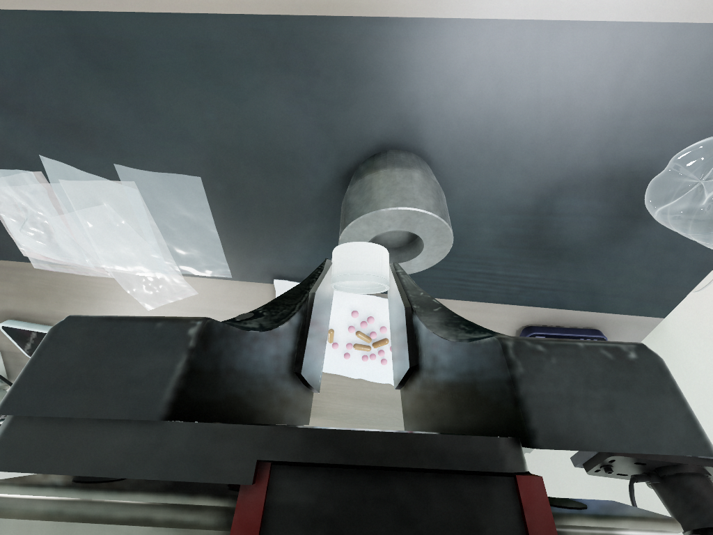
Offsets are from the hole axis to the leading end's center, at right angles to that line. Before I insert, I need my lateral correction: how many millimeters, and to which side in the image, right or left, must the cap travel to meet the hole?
19 mm, right

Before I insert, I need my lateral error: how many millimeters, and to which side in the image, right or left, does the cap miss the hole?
19 mm, left

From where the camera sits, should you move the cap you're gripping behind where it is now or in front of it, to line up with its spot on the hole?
Behind

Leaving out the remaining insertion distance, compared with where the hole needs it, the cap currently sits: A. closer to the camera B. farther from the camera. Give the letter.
A

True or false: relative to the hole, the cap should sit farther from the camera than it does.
True

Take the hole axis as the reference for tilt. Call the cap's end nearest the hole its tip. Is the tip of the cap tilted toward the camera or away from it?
toward

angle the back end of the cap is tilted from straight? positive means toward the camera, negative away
-14.0°
